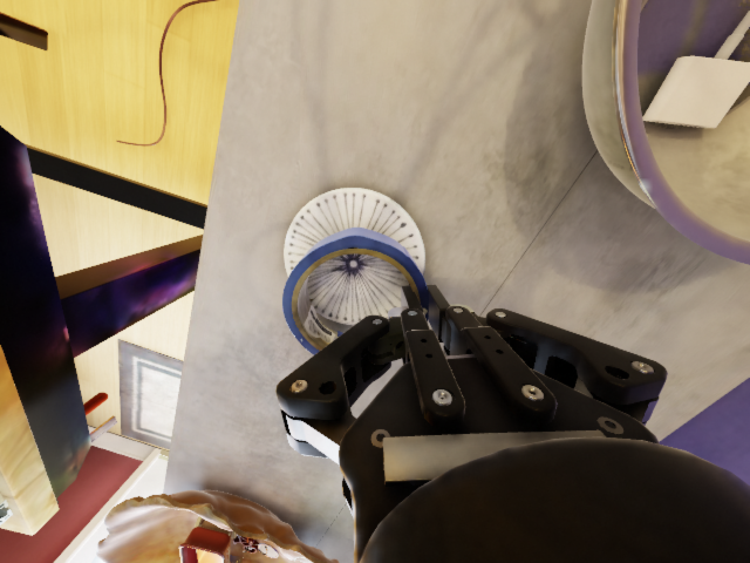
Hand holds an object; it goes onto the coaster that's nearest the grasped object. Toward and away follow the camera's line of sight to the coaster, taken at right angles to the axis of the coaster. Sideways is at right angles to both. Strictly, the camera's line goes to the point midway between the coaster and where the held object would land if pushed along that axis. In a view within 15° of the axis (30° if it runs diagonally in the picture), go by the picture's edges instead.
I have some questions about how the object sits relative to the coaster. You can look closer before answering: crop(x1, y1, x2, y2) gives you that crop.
crop(170, 100, 510, 440)
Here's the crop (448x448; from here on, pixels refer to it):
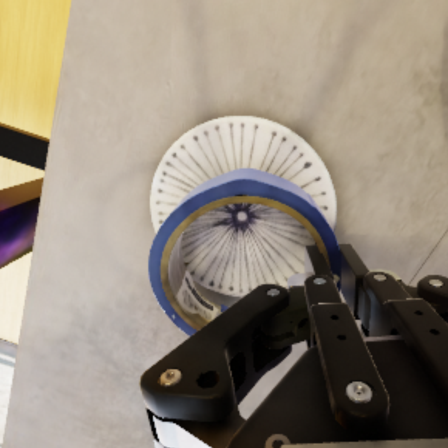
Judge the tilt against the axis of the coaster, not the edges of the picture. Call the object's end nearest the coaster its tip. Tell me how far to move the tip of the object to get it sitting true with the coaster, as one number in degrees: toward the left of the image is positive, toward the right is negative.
-6°
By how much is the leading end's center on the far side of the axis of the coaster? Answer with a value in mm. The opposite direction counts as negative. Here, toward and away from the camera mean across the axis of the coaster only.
16.8
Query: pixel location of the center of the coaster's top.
(241, 217)
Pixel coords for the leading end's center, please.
(248, 253)
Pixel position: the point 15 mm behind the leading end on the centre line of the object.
(247, 266)
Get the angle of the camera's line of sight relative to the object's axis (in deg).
26°
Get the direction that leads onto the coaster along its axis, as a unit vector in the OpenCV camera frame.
[0.07, -0.38, 0.92]
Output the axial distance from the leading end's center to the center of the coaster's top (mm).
5.1 mm
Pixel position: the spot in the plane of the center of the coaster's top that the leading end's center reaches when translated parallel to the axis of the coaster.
(249, 250)
